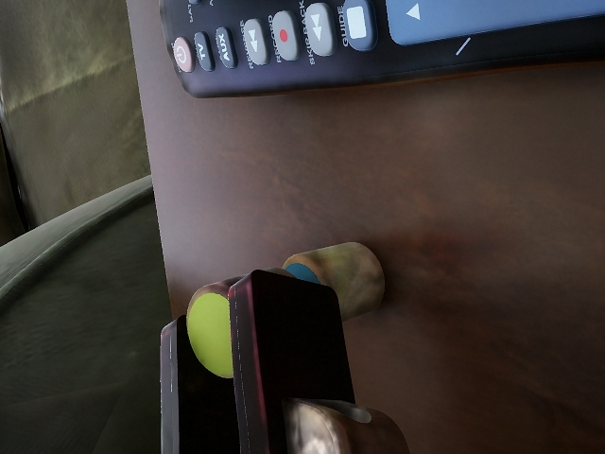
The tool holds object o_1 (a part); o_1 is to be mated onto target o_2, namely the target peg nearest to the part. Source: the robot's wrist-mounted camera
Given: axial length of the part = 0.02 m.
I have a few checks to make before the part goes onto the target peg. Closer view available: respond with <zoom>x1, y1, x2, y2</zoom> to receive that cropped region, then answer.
<zoom>150, 190, 390, 430</zoom>
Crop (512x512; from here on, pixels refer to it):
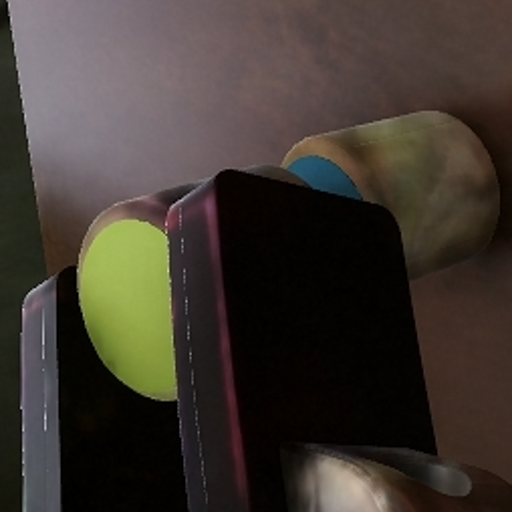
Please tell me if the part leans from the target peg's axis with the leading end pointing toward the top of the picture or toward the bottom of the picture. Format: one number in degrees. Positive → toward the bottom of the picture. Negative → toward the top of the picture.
-2
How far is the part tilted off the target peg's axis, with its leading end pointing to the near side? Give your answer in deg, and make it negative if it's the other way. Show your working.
If it were straight, the part would be seen about 53° from end-on
It's seen about 44° from end-on
Its rear end leans 53 - 44 = 9° to the near side, so its leading end points to the far side
=> -9
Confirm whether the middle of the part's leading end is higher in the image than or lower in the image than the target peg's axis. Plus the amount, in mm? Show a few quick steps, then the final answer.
Leading end at (278, 251), target peg at (323, 221)
Gap along the axis ≈ 6.6 mm
Pushed straight on, it lands at (326, 236)
Its miss has a component of 16.0 px toward the bottom of the picture
Scale that way ≈ 9.48 px/mm
Offset = 16.0 / 9.48 = 1.7 mm
=> 1.7 mm lower
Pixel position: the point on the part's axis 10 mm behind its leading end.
(211, 276)
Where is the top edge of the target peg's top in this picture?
(298, 139)
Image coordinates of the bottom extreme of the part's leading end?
(306, 338)
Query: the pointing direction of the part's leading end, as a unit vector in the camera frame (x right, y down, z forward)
[0.62, -0.13, 0.77]
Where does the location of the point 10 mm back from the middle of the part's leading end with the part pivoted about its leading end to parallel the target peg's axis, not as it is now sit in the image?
(199, 275)
